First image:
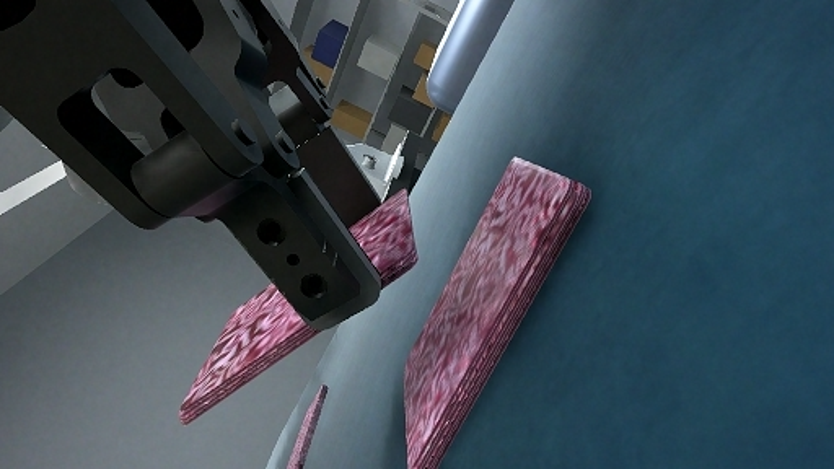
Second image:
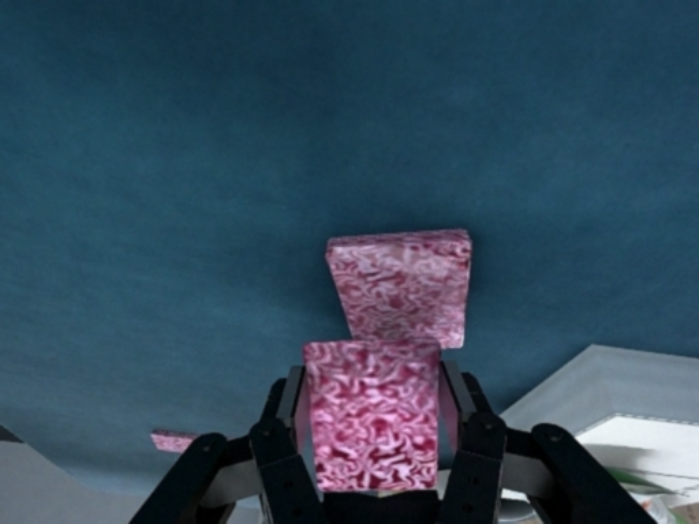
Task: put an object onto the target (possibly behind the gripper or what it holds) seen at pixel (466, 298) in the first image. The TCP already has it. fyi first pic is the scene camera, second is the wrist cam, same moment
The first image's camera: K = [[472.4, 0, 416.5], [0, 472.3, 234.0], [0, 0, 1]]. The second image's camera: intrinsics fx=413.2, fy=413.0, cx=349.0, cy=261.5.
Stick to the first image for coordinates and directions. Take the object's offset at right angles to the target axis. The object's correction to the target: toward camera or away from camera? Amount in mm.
Toward camera, 24 mm.

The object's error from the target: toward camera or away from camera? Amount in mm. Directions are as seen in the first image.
Away from camera, 24 mm.

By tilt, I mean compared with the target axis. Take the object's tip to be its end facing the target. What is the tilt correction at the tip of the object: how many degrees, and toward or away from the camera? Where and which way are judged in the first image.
17° toward the camera

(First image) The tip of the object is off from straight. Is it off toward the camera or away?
away

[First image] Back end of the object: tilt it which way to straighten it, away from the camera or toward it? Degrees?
Away from the camera, 17°

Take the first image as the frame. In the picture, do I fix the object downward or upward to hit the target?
Fix it upward in the picture.

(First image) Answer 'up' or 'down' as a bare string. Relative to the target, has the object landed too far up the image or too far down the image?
down

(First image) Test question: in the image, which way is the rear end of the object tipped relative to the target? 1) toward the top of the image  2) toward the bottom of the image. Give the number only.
1

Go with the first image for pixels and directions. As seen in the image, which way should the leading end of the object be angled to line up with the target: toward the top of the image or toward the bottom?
top

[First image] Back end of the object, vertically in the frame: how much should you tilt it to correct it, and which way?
23°, down
